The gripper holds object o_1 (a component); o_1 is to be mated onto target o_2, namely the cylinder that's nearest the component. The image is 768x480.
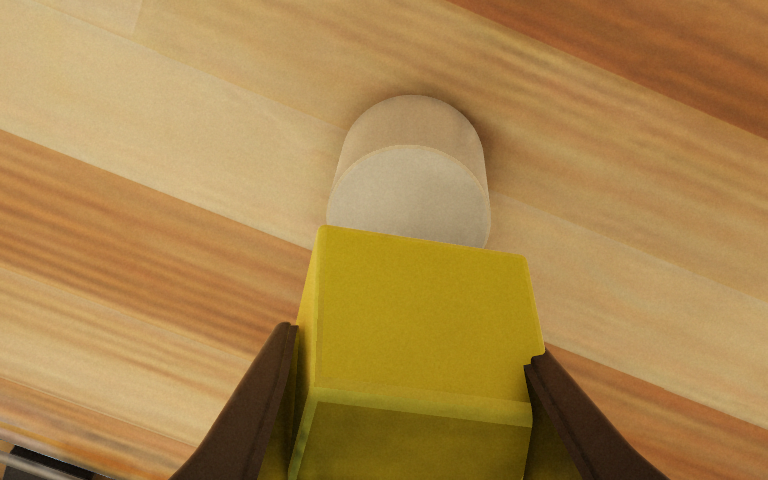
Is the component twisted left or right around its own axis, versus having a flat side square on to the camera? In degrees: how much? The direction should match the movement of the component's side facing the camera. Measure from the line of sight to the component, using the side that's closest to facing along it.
right, 15 degrees
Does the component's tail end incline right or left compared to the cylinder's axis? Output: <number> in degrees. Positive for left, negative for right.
-5
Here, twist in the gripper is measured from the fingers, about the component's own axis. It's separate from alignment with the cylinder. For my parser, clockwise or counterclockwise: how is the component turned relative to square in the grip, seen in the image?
clockwise
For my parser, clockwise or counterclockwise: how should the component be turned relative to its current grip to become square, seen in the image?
counterclockwise
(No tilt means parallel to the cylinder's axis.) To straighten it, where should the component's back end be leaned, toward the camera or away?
It should be leaned toward the camera.
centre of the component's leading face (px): (400, 309)
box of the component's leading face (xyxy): [285, 217, 527, 386]
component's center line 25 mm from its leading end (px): (407, 451)
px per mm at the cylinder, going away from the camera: 5.2
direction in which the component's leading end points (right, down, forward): [-0.02, -0.66, 0.75]
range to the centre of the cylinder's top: 16.2 cm
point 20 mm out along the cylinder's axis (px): (404, 277)
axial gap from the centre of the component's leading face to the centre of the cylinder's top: 29.9 mm
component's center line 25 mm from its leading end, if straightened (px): (392, 412)
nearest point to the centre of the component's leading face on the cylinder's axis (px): (402, 309)
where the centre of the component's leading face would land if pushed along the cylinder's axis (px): (406, 223)
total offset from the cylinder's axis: 0.2 mm
